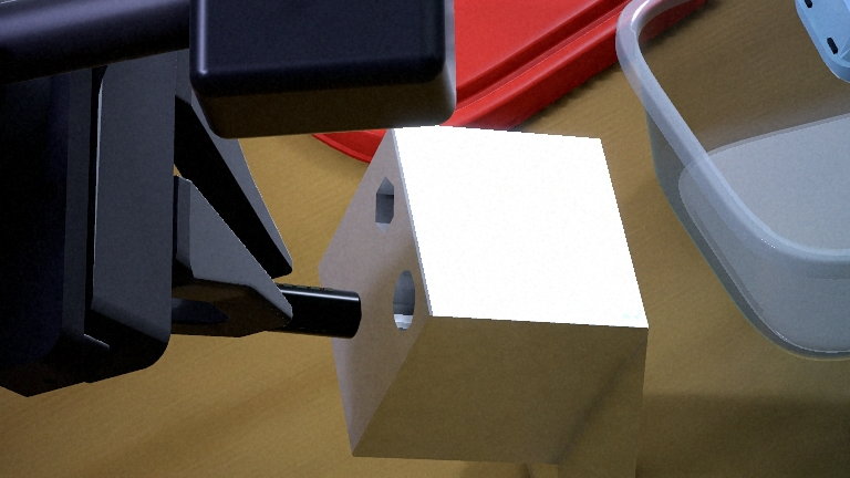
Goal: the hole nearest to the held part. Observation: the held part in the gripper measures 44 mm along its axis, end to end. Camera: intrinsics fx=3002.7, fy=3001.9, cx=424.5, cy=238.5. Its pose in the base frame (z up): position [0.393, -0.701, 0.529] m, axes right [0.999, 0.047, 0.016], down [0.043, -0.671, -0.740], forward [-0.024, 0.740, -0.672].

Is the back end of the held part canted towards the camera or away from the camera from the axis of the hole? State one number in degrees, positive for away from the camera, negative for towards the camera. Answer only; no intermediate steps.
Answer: 0
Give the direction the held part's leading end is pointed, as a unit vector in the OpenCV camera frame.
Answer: [0.93, 0.10, 0.35]
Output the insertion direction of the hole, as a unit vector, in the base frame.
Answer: [0.92, 0.27, -0.27]
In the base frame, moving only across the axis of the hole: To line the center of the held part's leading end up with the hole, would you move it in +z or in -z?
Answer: +z
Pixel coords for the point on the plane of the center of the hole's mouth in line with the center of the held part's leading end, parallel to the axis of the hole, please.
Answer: (403, 318)
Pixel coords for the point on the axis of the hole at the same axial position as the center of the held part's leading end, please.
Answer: (360, 297)
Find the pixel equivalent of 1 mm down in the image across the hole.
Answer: 4.7
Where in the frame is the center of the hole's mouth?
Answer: (404, 300)
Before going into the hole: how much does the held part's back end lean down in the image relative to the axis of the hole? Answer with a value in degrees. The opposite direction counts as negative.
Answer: -2
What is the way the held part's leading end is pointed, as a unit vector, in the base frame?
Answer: [0.93, 0.24, -0.29]
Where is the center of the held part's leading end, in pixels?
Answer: (359, 315)
